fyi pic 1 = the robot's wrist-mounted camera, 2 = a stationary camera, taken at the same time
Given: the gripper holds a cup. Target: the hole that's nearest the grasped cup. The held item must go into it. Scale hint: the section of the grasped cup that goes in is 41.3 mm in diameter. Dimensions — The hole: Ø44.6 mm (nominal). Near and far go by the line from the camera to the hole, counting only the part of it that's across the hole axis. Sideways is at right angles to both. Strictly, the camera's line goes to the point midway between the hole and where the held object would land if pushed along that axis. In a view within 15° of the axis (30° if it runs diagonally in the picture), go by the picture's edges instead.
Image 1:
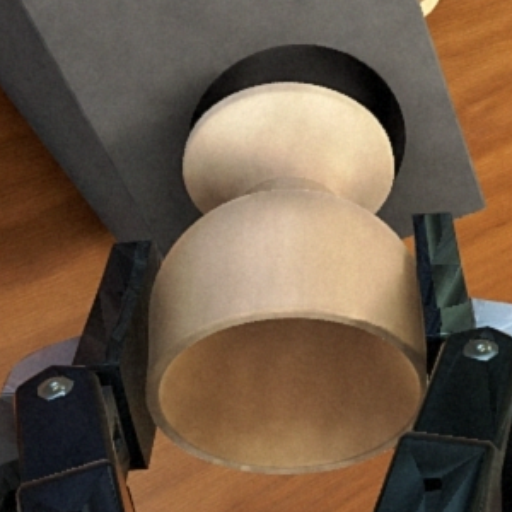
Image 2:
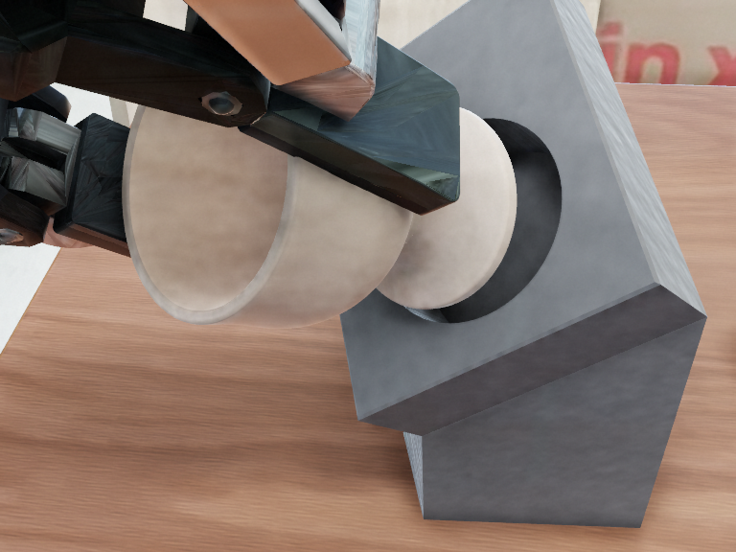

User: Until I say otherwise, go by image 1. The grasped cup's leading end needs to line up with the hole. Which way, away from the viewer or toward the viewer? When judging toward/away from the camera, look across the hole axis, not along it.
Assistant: away

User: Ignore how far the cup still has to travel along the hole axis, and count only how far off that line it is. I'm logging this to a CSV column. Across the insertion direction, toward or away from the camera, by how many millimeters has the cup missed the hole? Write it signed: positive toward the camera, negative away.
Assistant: 0.8

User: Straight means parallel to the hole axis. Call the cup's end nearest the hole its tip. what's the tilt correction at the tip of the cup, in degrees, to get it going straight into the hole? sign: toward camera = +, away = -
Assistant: -13°

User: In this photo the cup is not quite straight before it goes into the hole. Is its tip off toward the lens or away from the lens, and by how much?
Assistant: Toward the lens, 13°

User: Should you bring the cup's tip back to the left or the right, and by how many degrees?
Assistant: The left, 7°

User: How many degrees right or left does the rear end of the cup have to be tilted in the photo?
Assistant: 7° right.

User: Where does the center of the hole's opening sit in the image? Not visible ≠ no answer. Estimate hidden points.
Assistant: (298, 146)

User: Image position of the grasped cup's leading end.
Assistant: (289, 160)

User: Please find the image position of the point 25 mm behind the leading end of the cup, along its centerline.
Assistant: (290, 253)

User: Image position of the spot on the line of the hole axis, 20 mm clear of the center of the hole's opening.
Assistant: (308, 195)

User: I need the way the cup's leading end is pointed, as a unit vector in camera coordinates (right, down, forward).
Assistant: [-0.07, -0.73, 0.68]

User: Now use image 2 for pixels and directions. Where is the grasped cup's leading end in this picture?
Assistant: (435, 207)

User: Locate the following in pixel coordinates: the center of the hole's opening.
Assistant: (463, 218)

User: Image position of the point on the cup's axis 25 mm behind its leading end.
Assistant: (347, 196)

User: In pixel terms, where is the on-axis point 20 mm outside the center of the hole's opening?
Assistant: (405, 184)

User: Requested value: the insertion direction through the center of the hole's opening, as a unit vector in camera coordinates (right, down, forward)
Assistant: [0.63, 0.27, 0.73]

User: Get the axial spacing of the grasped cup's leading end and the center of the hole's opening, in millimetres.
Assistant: 6.7

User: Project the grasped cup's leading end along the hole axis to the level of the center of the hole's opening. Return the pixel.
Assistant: (453, 218)

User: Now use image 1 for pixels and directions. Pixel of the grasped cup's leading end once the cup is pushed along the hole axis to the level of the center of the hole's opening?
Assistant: (286, 145)

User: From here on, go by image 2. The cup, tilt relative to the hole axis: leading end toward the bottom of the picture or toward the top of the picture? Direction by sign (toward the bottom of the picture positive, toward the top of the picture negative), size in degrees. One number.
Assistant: -14

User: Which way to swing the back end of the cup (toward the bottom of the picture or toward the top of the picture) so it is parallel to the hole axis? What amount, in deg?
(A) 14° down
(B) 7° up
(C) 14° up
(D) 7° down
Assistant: C

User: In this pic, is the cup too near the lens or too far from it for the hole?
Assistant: Too far
